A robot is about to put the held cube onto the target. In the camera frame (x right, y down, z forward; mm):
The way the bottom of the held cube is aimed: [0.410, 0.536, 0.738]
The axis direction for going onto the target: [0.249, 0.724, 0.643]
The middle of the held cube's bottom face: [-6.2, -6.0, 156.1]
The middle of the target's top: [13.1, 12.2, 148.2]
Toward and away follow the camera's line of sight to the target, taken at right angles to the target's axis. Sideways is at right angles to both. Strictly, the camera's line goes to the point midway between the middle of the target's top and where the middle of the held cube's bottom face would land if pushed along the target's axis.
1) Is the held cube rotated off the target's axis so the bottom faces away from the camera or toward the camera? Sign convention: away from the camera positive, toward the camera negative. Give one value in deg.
9
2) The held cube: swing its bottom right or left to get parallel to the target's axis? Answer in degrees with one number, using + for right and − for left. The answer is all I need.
-12
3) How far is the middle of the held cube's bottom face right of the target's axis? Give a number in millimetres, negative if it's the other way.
-12.8
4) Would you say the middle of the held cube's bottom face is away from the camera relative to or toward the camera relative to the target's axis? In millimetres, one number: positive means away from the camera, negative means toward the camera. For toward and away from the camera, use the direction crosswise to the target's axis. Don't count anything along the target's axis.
20.9
